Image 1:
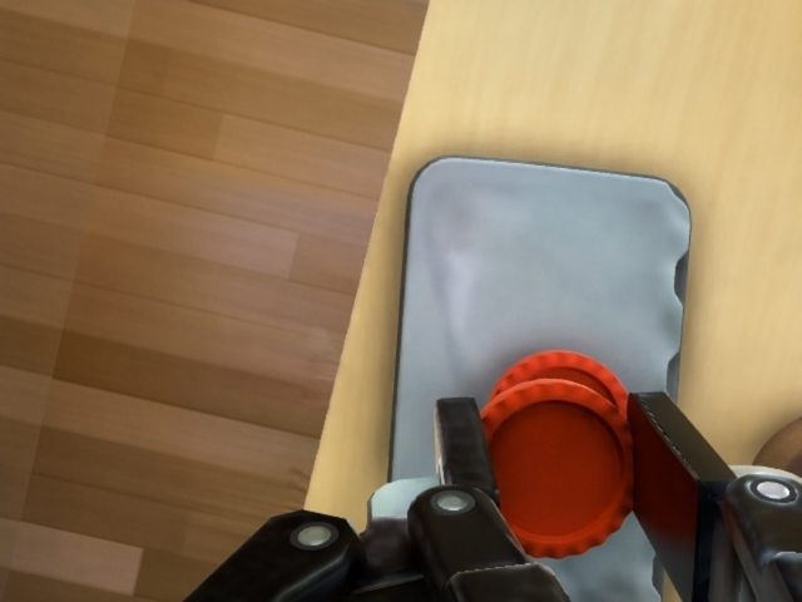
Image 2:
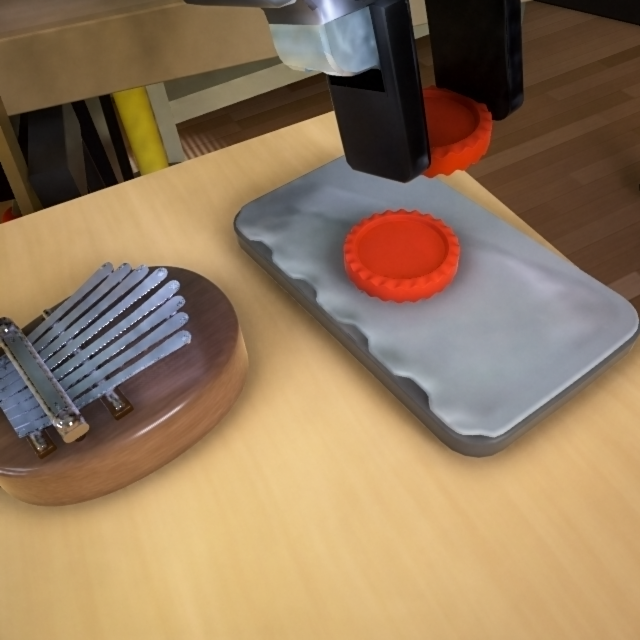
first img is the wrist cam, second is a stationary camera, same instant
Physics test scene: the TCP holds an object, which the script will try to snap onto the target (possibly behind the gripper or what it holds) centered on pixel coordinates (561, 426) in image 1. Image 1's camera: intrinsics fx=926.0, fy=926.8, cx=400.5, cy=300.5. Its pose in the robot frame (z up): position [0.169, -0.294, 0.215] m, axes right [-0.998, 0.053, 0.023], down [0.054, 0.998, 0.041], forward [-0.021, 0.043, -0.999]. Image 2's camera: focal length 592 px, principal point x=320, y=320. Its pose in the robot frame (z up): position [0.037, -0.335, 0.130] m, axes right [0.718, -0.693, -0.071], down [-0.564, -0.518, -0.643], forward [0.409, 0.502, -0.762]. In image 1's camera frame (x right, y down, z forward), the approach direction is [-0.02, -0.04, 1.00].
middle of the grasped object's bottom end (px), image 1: x=547, y=463
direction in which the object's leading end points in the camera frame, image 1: [-0.02, -0.06, 1.00]
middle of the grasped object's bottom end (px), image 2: x=422, y=140
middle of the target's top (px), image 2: x=401, y=245
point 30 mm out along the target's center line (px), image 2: x=405, y=152
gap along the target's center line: 28 mm
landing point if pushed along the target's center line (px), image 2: x=416, y=227
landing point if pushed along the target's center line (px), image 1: x=523, y=435

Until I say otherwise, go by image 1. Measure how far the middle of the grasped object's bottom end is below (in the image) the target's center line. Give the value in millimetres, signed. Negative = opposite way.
2

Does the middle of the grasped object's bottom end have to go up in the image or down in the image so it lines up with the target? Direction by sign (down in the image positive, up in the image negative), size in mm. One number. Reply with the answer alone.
-2

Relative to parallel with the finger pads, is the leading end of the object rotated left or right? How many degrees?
0 deg
